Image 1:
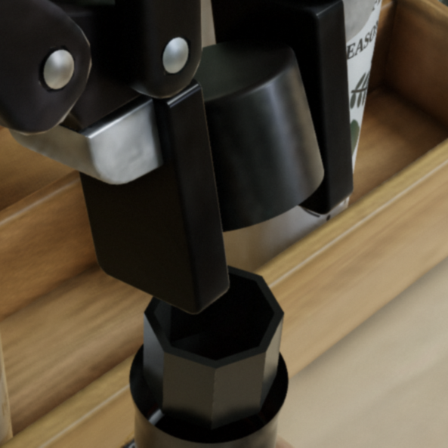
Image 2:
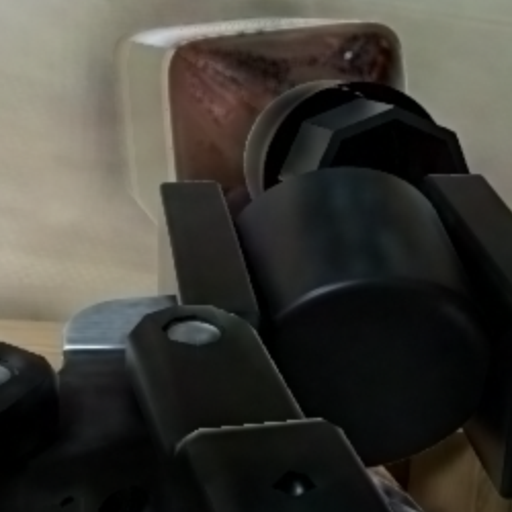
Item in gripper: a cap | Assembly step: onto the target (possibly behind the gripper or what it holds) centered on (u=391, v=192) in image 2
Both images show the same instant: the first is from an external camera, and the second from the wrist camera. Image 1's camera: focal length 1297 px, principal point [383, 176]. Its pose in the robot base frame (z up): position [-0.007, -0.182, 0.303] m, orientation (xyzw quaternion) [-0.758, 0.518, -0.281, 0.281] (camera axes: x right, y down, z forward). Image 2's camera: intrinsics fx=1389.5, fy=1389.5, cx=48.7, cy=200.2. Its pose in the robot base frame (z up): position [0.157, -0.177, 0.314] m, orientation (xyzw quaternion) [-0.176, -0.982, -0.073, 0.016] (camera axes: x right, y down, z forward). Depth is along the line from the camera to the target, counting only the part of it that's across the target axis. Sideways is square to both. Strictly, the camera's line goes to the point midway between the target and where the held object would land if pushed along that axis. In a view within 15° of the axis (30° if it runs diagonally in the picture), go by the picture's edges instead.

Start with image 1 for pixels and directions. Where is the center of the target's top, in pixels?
[215, 312]
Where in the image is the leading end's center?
[243, 191]
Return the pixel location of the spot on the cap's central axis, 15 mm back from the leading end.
[215, 104]
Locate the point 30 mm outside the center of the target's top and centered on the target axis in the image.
[225, 174]
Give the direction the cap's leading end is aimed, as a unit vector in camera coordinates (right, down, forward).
[0.23, 0.88, 0.42]
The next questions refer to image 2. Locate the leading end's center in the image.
[330, 260]
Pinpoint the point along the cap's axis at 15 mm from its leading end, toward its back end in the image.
[357, 348]
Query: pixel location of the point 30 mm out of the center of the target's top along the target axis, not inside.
[478, 231]
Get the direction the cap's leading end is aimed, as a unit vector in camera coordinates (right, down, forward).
[-0.03, -0.59, 0.81]
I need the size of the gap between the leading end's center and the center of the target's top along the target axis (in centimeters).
1.47
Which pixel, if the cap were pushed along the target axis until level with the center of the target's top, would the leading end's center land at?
[300, 238]
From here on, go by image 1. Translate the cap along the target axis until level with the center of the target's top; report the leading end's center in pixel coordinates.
[237, 255]
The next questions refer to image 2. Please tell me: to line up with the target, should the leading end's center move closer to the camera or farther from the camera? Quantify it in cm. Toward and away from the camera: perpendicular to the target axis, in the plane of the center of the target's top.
0.72 cm farther
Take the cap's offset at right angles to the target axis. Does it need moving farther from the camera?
Yes.
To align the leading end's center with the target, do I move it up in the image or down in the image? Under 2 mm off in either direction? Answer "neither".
Up
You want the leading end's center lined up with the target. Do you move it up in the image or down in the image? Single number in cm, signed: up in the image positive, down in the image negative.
1.06
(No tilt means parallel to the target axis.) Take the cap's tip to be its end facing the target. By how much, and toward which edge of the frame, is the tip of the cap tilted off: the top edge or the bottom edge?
25° toward the top edge
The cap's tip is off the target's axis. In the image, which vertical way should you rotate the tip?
Down
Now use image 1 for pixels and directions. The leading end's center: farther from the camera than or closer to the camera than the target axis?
Farther
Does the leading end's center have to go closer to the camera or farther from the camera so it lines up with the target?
Closer
